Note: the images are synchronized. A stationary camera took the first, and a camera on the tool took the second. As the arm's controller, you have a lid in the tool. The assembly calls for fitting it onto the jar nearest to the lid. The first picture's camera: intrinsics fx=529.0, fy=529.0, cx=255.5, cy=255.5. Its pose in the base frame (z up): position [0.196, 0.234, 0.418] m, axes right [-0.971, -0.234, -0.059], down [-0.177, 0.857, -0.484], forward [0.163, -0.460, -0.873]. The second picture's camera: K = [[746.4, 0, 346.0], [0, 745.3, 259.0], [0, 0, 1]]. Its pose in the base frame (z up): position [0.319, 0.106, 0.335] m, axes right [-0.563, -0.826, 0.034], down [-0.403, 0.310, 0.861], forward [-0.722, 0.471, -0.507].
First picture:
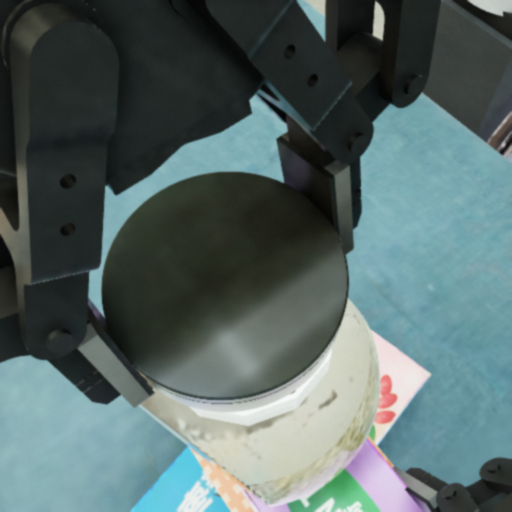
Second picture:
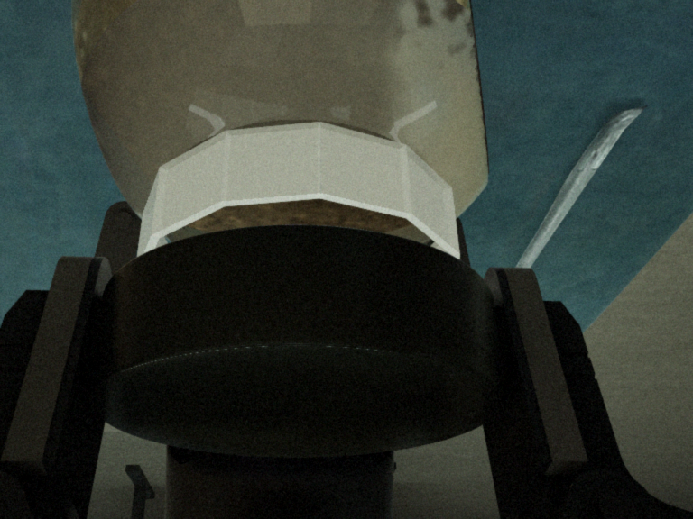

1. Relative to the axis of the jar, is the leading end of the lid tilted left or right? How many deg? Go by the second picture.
right, 1 deg
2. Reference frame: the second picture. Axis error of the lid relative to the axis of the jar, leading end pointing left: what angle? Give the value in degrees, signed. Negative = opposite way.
-1
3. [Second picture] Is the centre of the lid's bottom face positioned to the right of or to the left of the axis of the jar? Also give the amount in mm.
0.0 mm
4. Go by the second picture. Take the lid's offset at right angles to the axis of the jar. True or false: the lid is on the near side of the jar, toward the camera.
True
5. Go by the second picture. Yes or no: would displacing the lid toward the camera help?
No
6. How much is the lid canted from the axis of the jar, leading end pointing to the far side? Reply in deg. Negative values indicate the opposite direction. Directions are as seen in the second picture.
-4
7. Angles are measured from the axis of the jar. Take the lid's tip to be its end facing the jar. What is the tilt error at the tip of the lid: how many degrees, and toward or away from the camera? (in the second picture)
4° toward the camera
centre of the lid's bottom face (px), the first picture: [229, 297]
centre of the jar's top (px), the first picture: [239, 316]
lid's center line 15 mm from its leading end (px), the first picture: [225, 276]
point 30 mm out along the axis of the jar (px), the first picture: [229, 269]
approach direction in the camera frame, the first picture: [0.06, 0.48, 0.87]
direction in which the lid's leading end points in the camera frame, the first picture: [0.03, 0.43, 0.90]
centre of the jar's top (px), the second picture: [300, 288]
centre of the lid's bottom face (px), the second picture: [300, 317]
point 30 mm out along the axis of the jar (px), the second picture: [301, 453]
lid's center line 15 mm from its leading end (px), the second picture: [299, 402]
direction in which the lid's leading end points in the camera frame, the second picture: [-0.02, -0.89, 0.45]
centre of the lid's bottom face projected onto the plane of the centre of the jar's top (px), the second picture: [300, 278]
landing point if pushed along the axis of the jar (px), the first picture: [231, 307]
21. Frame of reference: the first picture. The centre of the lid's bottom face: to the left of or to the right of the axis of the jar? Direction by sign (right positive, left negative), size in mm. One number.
-1.6
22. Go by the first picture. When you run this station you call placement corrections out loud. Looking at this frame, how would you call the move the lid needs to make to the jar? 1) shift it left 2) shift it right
2
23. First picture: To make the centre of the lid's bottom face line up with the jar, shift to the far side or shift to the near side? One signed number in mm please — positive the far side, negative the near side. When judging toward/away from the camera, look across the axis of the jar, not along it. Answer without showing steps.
-3.3
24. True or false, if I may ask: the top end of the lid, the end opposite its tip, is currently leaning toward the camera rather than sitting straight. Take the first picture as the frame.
True
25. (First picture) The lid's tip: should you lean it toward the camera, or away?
toward
